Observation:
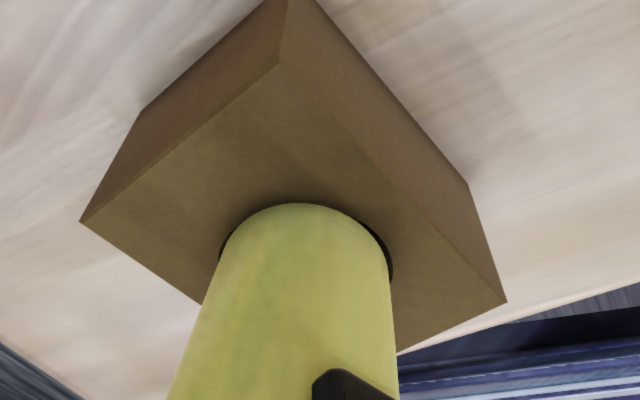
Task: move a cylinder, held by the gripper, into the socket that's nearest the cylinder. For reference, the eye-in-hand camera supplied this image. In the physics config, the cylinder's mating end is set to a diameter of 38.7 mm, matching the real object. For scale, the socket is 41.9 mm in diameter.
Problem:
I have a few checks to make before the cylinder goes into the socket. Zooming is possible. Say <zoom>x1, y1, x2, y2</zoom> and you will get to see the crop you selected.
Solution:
<zoom>90, 20, 470, 400</zoom>
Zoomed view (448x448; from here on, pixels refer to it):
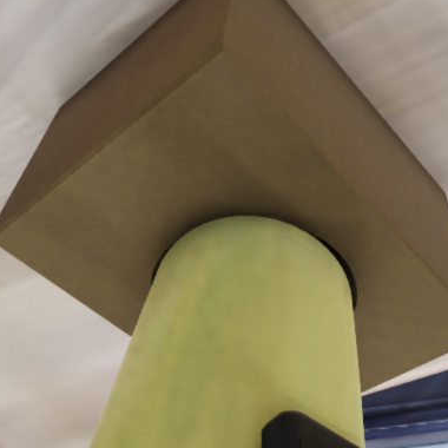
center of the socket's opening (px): (254, 297)
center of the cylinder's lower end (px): (253, 300)
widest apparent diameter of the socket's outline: 207 px
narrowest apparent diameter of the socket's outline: 142 px
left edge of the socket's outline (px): (150, 292)
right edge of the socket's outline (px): (357, 302)
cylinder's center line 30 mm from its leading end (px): (239, 418)
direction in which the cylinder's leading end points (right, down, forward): [0.05, -0.48, 0.88]
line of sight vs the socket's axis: 46°
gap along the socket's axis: 4 mm
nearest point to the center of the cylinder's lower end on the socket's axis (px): (253, 313)
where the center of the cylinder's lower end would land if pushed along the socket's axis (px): (254, 285)
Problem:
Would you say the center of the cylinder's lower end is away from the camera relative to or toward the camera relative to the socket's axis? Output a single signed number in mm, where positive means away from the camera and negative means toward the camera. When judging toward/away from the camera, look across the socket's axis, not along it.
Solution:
-4
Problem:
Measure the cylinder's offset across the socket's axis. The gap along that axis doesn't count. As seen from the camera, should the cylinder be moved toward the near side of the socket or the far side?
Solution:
far
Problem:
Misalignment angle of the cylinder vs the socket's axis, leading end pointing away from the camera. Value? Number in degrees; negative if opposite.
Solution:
10
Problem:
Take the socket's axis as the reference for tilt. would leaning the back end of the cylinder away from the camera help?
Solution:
yes
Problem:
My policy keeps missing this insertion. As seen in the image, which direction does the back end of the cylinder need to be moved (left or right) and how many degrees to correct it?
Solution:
Right, 2 degrees
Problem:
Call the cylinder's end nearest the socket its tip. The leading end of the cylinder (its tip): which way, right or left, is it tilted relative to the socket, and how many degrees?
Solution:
Right, 2°
